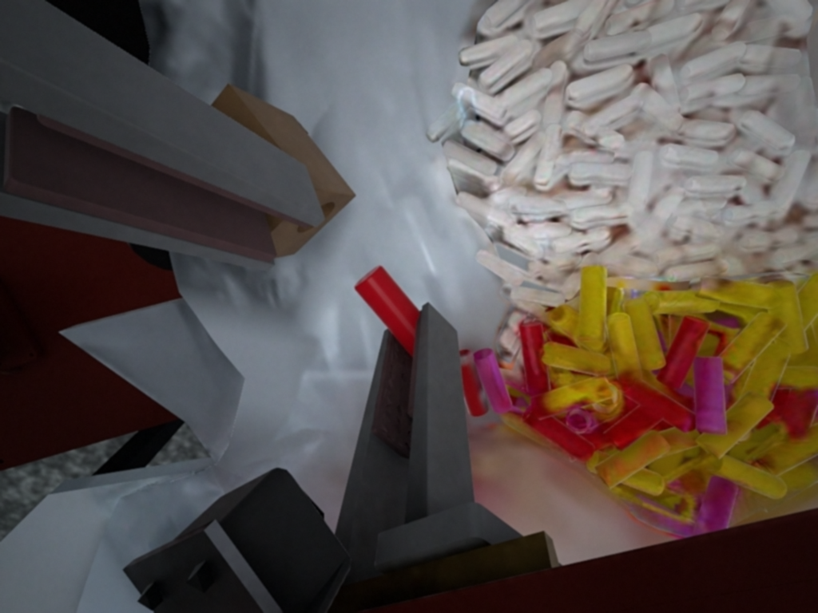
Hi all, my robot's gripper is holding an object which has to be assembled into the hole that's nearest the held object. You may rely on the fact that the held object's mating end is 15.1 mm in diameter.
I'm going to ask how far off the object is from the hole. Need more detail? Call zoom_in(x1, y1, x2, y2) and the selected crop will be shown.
zoom_in(230, 110, 450, 330)
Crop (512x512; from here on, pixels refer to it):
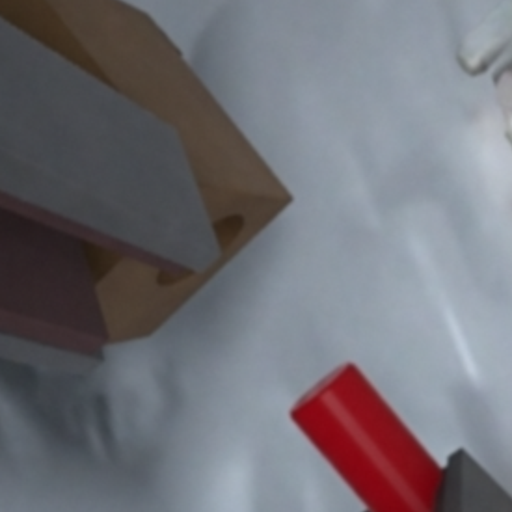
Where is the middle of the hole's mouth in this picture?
(201, 250)
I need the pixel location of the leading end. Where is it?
(319, 386)
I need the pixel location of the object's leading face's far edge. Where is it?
(316, 383)
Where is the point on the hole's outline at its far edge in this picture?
(210, 262)
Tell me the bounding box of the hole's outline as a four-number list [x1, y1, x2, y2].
[155, 214, 244, 286]
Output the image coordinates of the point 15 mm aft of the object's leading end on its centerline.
(372, 450)
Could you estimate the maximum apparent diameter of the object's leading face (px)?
85 px
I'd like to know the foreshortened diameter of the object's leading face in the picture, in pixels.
9 px
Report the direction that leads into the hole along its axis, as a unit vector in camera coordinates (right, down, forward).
[-0.62, -0.78, -0.05]
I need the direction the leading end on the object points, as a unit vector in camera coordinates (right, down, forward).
[-0.62, -0.75, -0.24]
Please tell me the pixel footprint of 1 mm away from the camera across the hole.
1.6
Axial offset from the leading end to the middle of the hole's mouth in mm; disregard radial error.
33.2 mm
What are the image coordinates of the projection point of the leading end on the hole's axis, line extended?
(315, 393)
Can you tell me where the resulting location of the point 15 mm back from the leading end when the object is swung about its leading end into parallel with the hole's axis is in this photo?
(372, 452)
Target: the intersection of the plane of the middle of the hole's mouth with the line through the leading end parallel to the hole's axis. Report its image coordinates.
(199, 237)
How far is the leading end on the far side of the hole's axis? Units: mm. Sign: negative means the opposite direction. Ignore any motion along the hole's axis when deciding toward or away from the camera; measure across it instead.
-7.3
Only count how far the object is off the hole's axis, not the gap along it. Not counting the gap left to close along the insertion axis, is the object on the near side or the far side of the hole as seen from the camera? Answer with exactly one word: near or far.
near
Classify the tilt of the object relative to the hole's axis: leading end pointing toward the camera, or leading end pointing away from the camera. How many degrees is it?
toward, 11°
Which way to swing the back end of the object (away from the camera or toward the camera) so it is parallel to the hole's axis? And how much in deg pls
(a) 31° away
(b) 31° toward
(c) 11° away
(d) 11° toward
d
